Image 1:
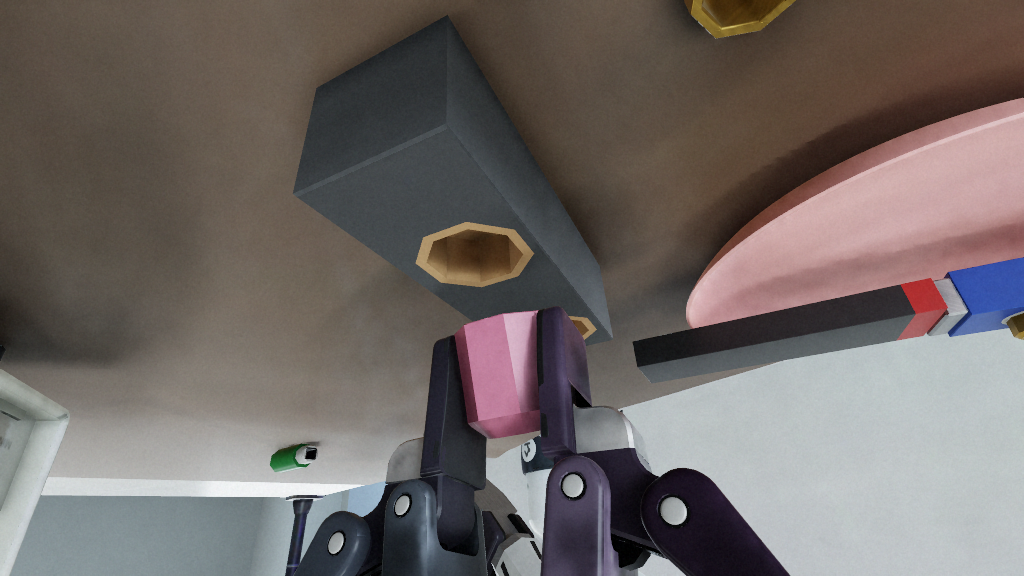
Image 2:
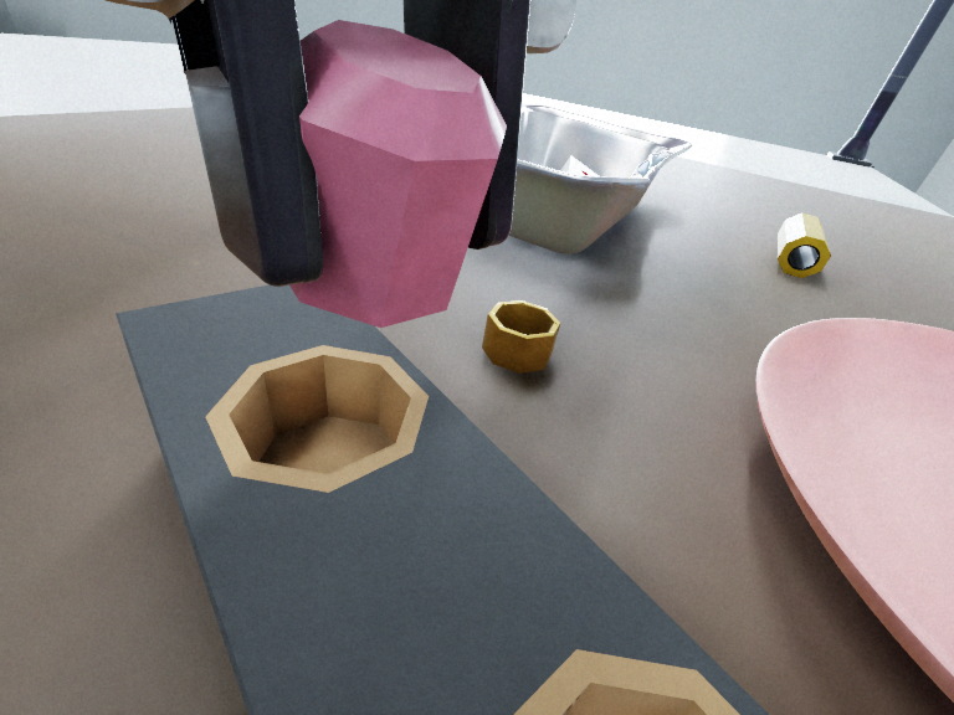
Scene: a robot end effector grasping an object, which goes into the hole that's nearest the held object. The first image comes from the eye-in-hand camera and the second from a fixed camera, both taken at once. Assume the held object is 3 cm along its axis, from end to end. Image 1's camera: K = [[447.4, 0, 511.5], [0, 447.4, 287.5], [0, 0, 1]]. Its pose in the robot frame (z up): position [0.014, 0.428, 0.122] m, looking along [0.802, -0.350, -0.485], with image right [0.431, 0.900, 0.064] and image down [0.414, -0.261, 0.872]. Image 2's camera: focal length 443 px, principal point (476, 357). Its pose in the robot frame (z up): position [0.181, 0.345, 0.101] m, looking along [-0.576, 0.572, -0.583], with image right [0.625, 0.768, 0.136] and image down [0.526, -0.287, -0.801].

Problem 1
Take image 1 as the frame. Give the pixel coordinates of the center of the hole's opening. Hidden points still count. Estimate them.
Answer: (474, 258)

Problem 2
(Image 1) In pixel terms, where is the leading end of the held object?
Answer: (505, 324)

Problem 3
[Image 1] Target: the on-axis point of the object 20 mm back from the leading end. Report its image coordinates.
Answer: (517, 394)

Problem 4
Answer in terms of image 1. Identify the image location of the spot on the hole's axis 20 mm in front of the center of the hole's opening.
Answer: (476, 313)

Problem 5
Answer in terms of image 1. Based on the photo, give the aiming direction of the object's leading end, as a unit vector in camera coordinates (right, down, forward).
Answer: [-0.18, -0.95, 0.28]

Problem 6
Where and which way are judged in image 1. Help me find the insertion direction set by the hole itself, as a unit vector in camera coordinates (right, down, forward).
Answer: [-0.06, -0.87, 0.48]

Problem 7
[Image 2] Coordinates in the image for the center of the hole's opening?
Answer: (325, 405)

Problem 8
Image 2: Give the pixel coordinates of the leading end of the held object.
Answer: (371, 262)

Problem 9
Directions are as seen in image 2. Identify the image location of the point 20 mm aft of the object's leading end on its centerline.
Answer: (389, 140)

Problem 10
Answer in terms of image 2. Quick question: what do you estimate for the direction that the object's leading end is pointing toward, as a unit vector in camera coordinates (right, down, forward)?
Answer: [-0.29, 0.65, 0.70]

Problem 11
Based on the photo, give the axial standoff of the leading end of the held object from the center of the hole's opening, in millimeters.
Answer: 26.5

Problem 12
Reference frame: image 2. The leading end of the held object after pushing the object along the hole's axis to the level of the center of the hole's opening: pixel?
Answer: (371, 386)

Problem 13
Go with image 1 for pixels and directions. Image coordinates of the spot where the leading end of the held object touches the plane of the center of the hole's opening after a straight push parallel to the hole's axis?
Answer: (500, 248)

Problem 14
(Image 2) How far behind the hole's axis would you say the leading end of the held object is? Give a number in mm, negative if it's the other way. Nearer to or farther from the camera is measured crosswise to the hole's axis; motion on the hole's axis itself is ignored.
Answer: 4.7

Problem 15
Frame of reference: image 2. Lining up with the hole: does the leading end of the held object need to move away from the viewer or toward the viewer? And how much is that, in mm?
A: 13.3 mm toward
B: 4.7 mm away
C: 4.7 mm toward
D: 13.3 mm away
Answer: C

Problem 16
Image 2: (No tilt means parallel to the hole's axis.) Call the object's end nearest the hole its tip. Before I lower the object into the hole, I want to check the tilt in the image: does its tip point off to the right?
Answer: No

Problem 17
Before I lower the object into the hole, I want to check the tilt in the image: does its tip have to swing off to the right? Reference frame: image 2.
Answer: Yes

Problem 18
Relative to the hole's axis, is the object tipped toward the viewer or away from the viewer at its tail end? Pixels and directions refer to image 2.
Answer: Toward
